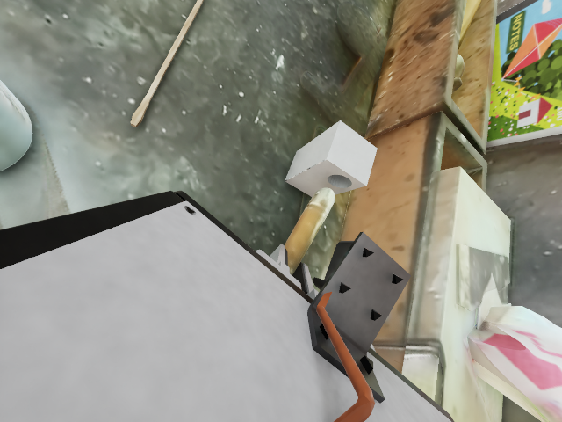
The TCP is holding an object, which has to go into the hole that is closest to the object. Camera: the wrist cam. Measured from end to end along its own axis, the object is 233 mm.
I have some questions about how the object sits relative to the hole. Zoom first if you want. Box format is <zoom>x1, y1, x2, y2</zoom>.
<zoom>250, 120, 420, 290</zoom>
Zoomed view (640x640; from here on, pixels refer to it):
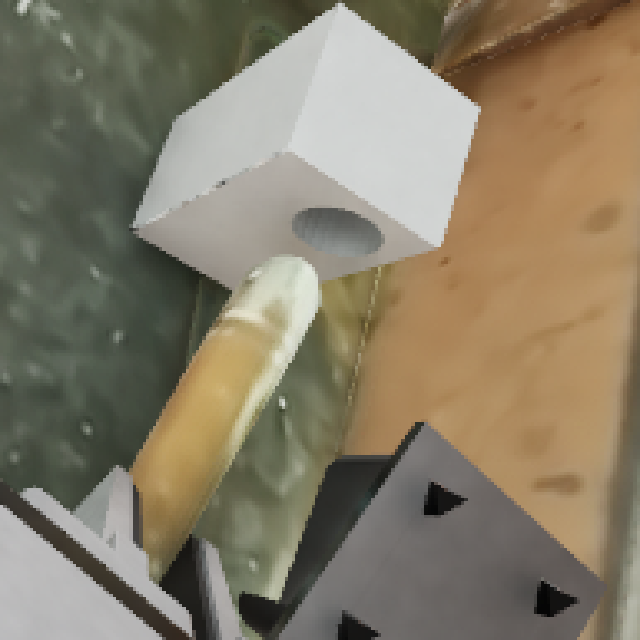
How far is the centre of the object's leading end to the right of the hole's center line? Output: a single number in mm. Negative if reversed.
-6.7
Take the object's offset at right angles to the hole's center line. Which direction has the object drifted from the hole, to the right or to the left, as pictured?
It has drifted to the left.
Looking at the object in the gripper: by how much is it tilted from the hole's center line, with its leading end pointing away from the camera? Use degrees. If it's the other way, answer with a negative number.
+2
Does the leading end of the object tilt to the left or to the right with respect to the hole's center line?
right
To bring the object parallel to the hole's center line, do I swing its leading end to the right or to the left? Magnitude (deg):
left, 10°
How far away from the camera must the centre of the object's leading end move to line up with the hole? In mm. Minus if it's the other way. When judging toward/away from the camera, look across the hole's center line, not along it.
+8.8
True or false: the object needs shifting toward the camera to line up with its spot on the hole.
False
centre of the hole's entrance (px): (336, 232)
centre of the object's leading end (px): (294, 268)
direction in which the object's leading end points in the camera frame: [0.50, -0.81, 0.30]
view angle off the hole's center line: 62°
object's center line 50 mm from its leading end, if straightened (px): (228, 465)
